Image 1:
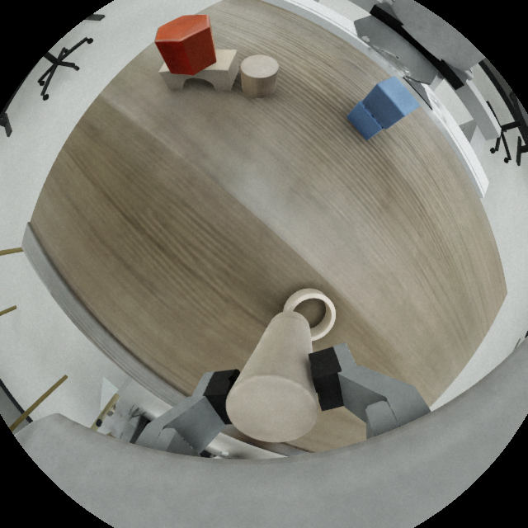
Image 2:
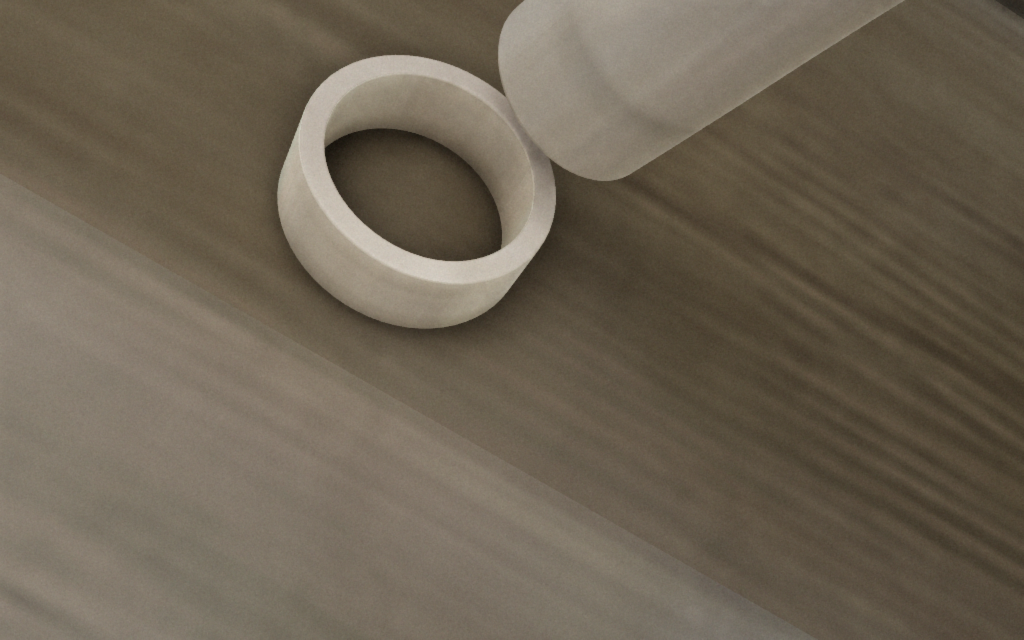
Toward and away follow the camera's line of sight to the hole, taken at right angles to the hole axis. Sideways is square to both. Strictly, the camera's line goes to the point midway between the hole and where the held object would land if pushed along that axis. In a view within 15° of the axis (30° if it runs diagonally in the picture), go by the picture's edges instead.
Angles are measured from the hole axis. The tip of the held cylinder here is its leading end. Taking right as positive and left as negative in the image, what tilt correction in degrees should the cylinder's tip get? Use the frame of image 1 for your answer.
-7°
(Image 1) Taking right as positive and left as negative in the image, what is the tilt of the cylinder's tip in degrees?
7°
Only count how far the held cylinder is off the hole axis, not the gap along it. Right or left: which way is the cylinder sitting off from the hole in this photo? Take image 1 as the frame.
left
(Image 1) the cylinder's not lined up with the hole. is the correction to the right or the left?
to the right
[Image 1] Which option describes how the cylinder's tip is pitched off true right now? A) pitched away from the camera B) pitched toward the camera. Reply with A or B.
A
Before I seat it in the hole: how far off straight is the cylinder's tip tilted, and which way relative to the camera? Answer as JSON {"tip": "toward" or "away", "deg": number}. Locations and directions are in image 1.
{"tip": "away", "deg": 14}
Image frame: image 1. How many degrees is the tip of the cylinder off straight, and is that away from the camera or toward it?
14°, away from the camera
